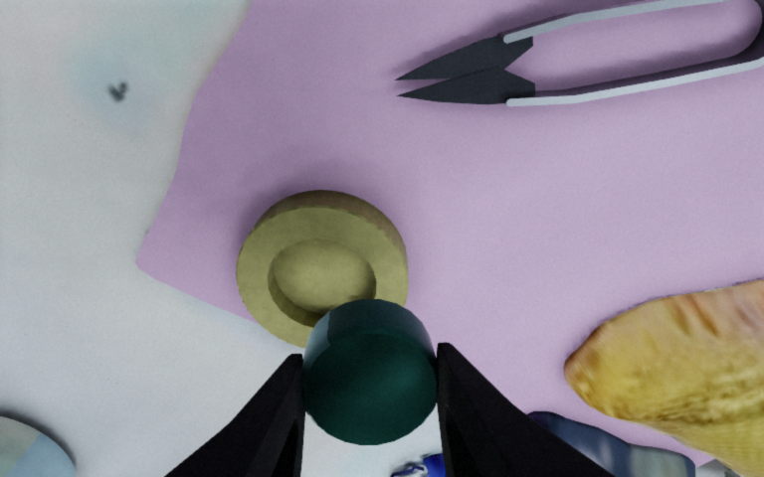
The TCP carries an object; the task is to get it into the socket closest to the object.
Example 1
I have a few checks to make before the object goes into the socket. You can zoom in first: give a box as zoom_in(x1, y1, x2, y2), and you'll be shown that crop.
zoom_in(150, 87, 540, 477)
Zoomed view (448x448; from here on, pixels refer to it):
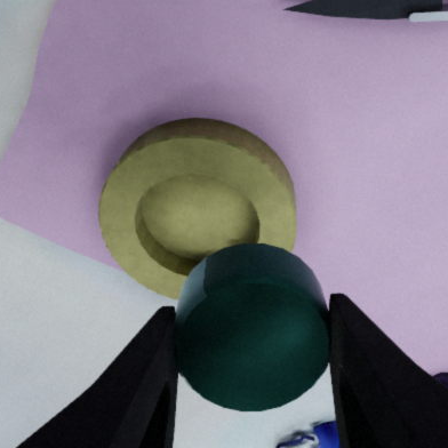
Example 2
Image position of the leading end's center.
[251, 309]
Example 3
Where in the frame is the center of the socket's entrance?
[197, 227]
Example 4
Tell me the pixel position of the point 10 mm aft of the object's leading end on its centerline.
[252, 335]
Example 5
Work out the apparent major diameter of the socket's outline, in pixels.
127 px
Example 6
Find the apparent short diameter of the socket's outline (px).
105 px
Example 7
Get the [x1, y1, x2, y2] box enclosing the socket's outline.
[134, 171, 260, 278]
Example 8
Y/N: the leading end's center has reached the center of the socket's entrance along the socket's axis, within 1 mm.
no
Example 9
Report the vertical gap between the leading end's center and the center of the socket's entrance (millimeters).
38.1 mm
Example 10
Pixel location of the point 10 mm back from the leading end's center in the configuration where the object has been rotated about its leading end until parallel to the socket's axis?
[248, 341]
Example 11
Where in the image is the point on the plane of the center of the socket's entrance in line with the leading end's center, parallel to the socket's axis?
[259, 221]
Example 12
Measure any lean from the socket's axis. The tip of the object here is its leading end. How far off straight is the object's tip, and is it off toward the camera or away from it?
10°, away from the camera
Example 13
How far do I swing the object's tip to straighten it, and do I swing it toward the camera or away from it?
10°, toward the camera
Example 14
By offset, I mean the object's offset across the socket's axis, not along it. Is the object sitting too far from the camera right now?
No
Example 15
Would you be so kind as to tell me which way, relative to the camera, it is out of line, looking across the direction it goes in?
Toward the camera
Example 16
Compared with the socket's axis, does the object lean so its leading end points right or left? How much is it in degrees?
left, 3°
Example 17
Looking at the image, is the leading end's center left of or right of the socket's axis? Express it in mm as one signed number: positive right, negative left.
17.8
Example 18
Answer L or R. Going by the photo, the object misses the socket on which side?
R
